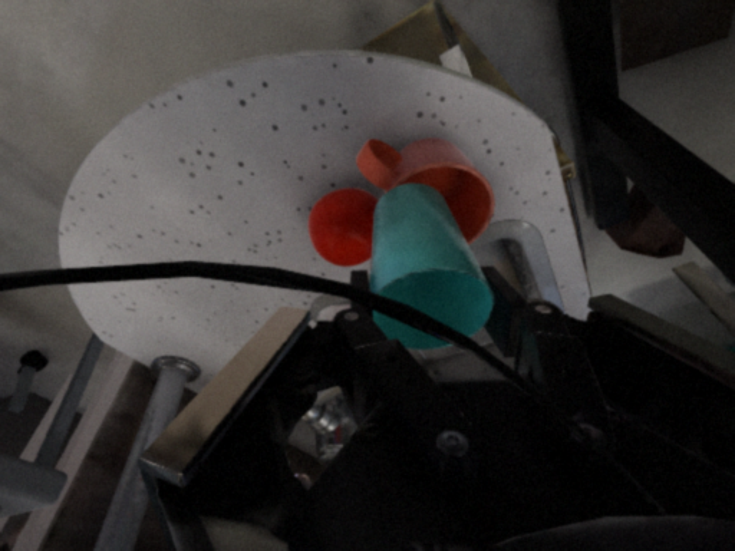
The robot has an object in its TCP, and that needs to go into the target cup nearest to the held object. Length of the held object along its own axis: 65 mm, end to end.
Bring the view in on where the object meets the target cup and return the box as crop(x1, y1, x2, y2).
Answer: crop(280, 110, 600, 430)
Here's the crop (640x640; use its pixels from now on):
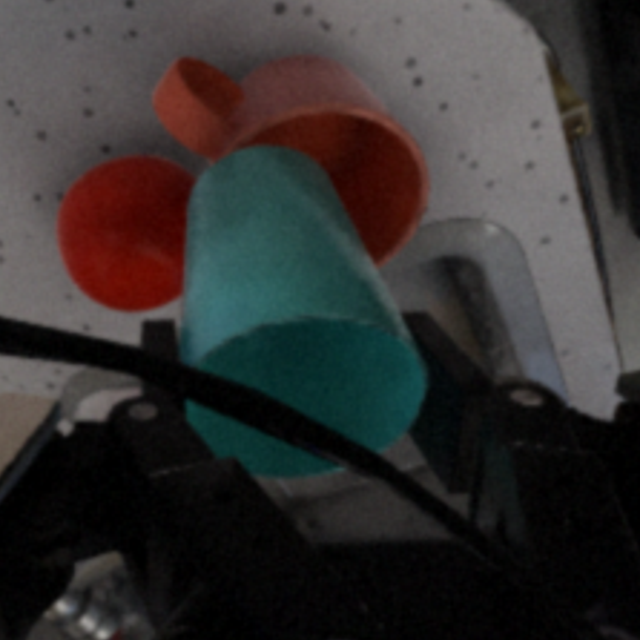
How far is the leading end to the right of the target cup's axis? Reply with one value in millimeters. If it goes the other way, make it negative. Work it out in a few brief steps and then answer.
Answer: Leading end at (260, 207), target cup at (314, 208)
Gap along the axis ≈ 3.0 mm
Pushed straight in, it lands at (259, 200)
Its miss has a component of 52.8 px left
Scale that way ≈ 3.95 px/mm
Offset = 52.8 / 3.95 = 13.4 mm
Final answer: -13.4
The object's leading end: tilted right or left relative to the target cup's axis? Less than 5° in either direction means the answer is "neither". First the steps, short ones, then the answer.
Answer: Leading end at (260, 207)
50 mm back along its center line: (288, 349)
If it were straight, that would be at (283, 350)
The difference has a component of 5.5 px right
At about 4.87 px/mm, that's 5.5 / 4.87 = 1.1 mm
Its rear end leans asin(1.1 / 50) = 1° that way, so its leading end points left
Final answer: neither
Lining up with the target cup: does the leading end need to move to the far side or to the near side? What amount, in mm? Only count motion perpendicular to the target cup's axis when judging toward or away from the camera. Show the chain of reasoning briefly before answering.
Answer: Leading end at (260, 207), target cup at (314, 208)
Gap along the axis ≈ 3.0 mm
Pushed straight in, it lands at (259, 200)
Its miss has a component of 20.3 px to the near side
Scale that way ≈ 3.15 px/mm
Offset = 20.3 / 3.15 = 6.4 mm
Final answer: far side, 6.4 mm
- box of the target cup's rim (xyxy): [210, 113, 420, 286]
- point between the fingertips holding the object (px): (280, 346)
